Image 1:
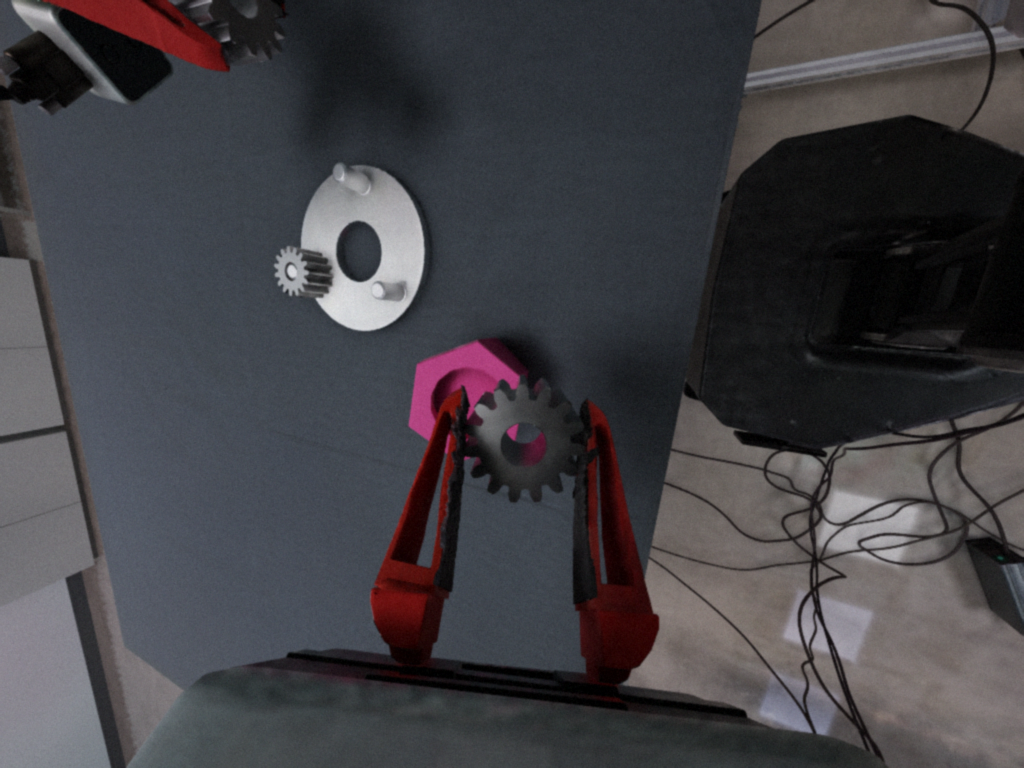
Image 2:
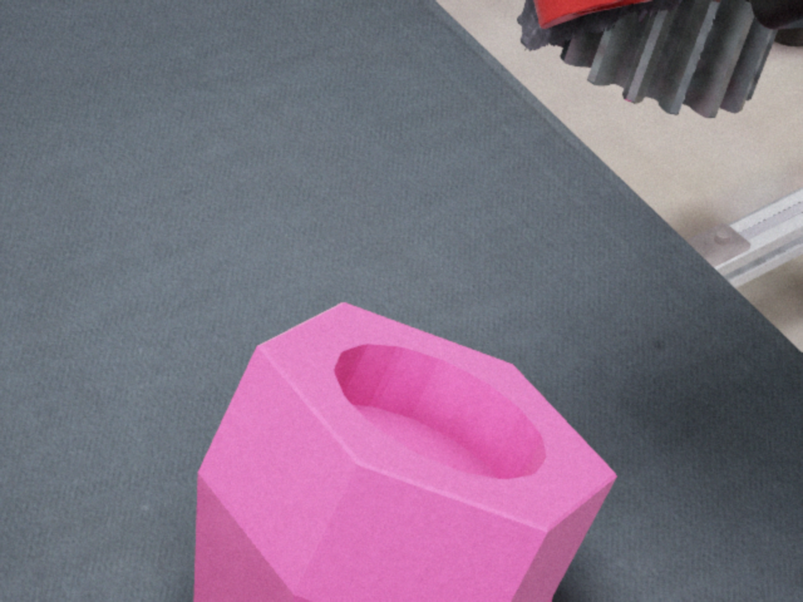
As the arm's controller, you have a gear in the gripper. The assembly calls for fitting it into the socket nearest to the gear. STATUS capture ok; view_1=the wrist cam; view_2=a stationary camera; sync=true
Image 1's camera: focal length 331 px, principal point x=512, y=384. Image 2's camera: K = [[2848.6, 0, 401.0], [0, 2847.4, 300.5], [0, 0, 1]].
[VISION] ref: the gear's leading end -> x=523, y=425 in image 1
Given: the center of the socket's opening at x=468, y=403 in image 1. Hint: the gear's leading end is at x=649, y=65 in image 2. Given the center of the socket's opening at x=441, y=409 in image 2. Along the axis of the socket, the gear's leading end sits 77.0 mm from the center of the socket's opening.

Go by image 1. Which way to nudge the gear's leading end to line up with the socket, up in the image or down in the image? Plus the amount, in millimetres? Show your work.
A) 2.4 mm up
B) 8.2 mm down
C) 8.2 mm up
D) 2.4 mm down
Leading end at x=523, y=425, socket at x=468, y=403
Gap along the axis ≈ 77.0 mm
Pushed straight in, it lands at x=505, y=390
Its miss has a component of 12.5 px up in the image
Scale that way ≈ 1.53 px/mm
Offset = 12.5 / 1.53 = 8.2 mm
Answer: B

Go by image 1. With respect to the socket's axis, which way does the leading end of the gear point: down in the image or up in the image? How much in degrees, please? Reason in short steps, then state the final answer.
Leading end at x=523, y=425
20 mm back along its center line: x=523, y=440
If it were straight, that would be at x=532, y=442
The difference has a component of 1.8 px up in the image
At about 2.7 px/mm, that's 1.8 / 2.7 = 0.7 mm
Its tail end leans asin(0.7 / 20) = 2° that way, so its leading end points down in the image
Answer: down, 2 degrees

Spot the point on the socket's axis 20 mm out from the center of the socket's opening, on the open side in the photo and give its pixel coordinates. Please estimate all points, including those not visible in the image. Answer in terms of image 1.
x=467, y=411

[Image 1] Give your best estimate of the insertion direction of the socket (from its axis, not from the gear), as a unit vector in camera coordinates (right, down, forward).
[-0.12, -0.17, 0.98]

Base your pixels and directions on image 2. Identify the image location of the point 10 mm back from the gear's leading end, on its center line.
x=665, y=21

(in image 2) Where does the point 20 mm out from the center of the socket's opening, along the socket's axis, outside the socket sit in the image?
x=482, y=328

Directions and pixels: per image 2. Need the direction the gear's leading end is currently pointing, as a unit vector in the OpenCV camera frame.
[-0.28, 0.83, 0.48]

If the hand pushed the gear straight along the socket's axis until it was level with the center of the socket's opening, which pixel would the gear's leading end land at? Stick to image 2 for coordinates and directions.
x=489, y=381

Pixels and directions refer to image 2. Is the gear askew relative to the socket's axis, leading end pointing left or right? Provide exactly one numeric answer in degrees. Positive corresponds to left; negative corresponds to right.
-6

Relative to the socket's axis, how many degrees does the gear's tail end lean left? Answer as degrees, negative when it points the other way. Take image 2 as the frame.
6
